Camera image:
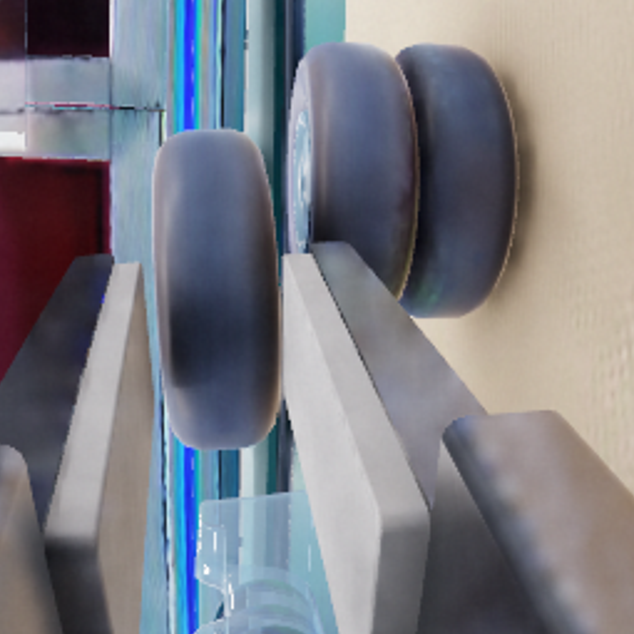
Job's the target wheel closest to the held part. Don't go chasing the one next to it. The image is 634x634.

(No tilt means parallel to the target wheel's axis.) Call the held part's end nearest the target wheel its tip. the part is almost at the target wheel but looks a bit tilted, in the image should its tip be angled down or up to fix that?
its tip should be angled down.

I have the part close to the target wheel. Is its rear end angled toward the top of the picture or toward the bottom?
Bottom

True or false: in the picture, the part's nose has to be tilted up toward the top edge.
False

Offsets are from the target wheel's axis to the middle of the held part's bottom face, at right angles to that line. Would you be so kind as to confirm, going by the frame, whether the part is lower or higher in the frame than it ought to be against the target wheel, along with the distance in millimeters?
Lower, 15.4 mm

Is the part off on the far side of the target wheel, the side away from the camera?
No
